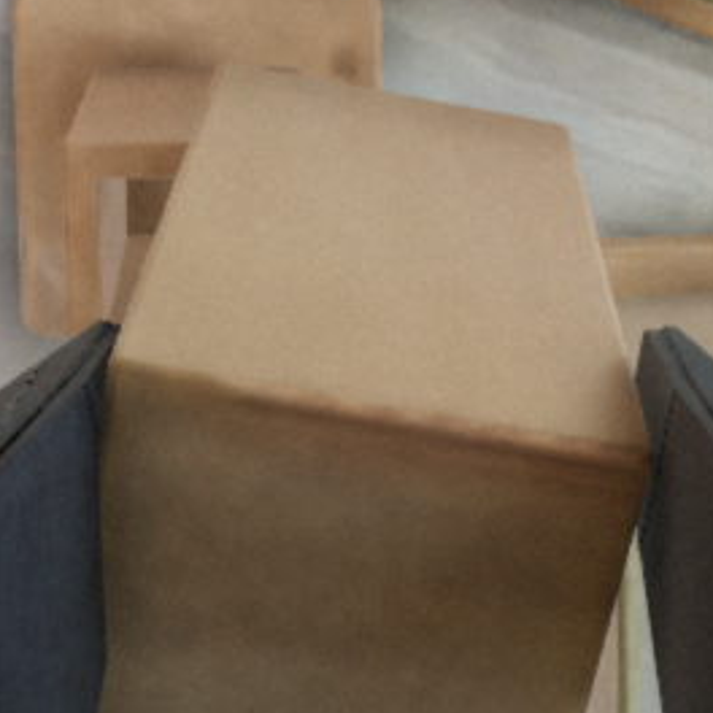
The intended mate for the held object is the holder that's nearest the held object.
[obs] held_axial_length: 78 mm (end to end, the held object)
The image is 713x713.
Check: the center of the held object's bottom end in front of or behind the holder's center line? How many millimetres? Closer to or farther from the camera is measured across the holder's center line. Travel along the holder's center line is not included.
In front, 1.5 mm

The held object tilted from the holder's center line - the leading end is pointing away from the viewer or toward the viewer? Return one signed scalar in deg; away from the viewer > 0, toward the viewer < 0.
-6

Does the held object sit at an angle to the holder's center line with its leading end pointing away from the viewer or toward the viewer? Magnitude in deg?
Toward, 6 degrees

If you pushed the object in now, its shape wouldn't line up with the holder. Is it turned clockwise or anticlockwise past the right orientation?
It's turned clockwise past it.

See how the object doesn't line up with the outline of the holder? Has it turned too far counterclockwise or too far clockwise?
clockwise

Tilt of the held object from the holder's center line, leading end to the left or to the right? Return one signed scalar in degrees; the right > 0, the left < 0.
6

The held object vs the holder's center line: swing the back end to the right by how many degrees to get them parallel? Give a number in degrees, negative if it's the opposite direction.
6

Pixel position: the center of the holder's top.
[191, 262]

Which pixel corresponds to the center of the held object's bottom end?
[364, 256]

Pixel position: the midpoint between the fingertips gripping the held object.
[381, 308]

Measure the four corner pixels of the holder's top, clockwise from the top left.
[59, 142], [318, 140], [317, 376], [67, 381]

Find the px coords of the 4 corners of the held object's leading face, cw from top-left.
[217, 59], [572, 122], [500, 437], [168, 381]

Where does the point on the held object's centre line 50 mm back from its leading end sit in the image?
[351, 463]

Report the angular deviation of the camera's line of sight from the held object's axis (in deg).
23 degrees

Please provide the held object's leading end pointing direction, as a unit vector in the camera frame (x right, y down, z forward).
[0.01, -0.35, 0.94]

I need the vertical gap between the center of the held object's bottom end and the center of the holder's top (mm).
8.2 mm

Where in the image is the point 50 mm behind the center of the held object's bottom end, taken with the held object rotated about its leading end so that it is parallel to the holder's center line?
[402, 409]
